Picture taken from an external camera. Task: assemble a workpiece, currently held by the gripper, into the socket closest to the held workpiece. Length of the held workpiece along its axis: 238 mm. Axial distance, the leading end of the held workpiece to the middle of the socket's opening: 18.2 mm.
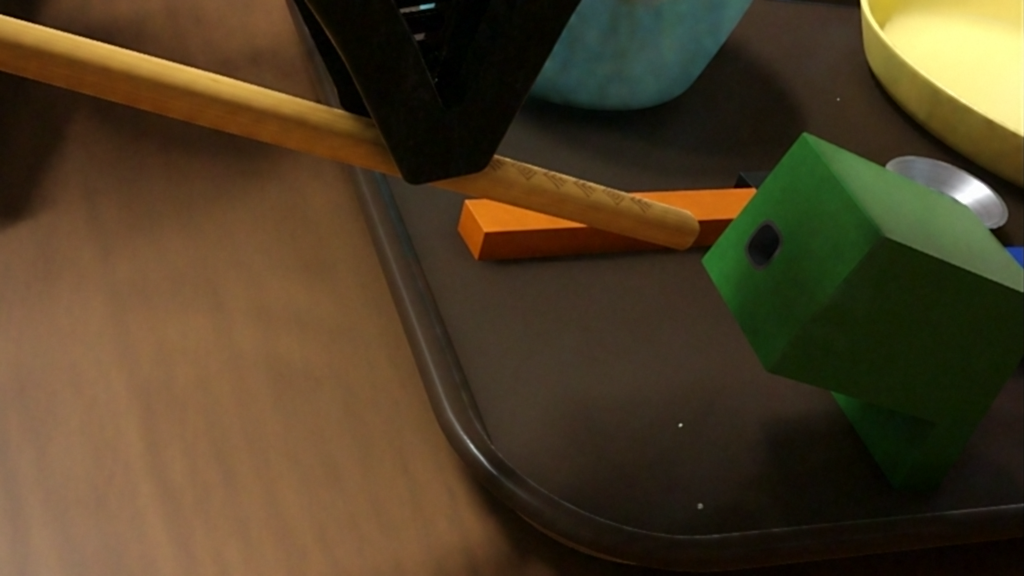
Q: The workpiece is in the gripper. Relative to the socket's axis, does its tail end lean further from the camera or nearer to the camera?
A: nearer

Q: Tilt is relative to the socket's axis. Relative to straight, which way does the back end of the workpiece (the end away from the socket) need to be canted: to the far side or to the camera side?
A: Far side

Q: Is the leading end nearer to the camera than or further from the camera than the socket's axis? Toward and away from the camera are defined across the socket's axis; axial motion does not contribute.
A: further

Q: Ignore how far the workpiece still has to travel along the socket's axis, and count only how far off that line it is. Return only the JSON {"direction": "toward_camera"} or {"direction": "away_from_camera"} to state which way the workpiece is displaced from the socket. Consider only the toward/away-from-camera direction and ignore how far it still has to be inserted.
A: {"direction": "away_from_camera"}
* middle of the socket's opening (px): (763, 245)
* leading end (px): (687, 231)
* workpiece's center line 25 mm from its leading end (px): (591, 205)
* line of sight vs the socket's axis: 49 degrees
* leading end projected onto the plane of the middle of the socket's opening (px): (755, 256)
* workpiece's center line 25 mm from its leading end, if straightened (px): (586, 194)
